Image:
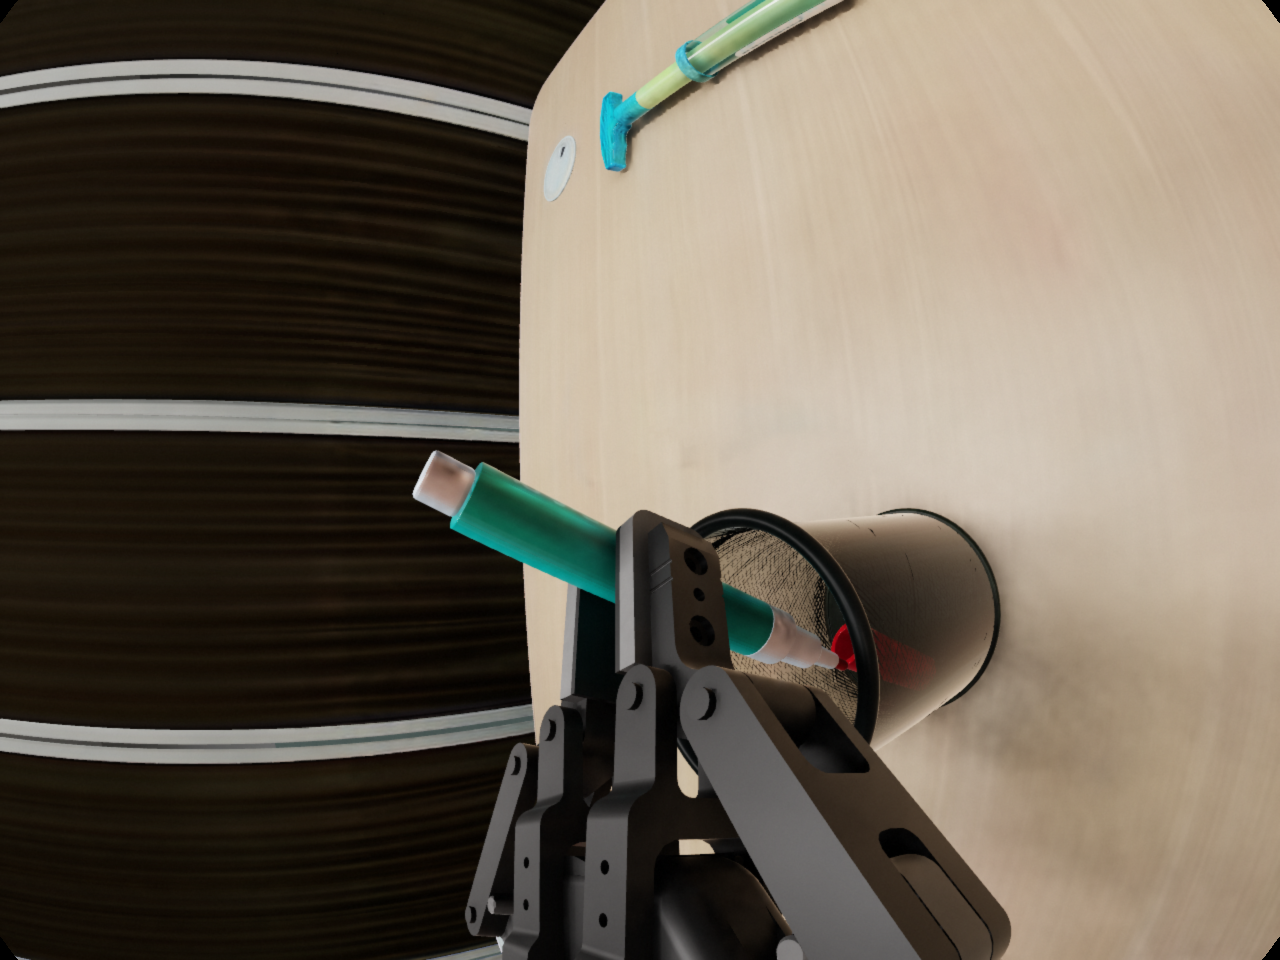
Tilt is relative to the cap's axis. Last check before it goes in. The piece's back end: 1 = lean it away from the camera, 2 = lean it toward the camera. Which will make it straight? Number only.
1

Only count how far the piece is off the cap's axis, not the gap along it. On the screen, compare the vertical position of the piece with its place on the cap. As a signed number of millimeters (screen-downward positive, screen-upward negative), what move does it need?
-7.3 mm

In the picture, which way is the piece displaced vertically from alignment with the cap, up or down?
Down

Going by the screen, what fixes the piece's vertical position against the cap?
Bring it higher

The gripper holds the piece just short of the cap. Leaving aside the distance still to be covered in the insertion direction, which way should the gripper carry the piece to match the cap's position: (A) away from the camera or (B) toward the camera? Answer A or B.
A

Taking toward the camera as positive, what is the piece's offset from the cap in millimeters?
10.0 mm

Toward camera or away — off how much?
10.0 mm toward the camera.
